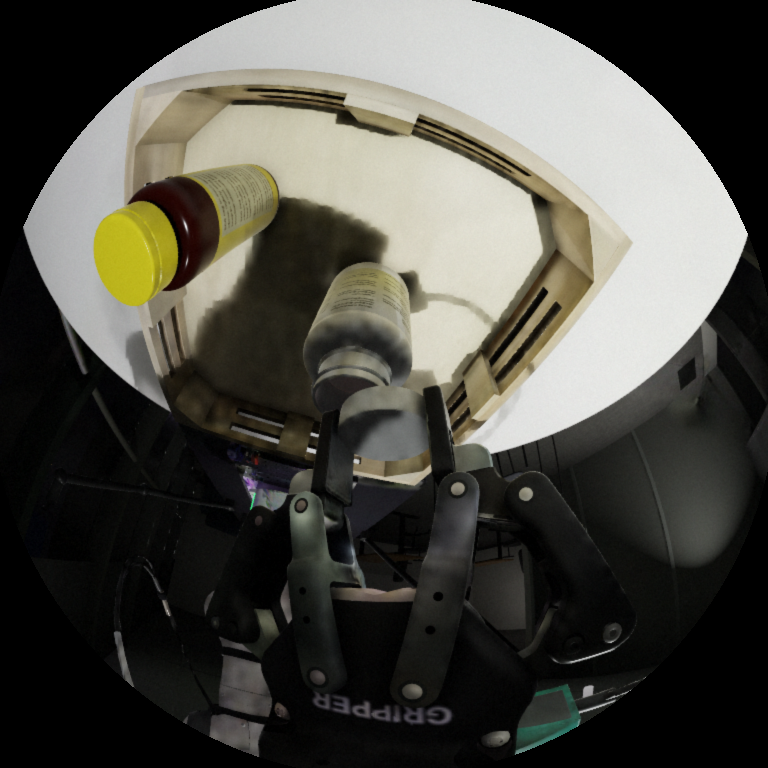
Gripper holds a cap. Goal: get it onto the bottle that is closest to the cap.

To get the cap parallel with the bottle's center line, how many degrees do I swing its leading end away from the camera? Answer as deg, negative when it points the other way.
0.5
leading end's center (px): [387, 417]
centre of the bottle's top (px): [349, 402]
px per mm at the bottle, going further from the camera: 1.4
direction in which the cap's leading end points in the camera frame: [0.03, -0.72, 0.69]
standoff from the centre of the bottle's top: 6.1 mm
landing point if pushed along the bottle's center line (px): [387, 406]
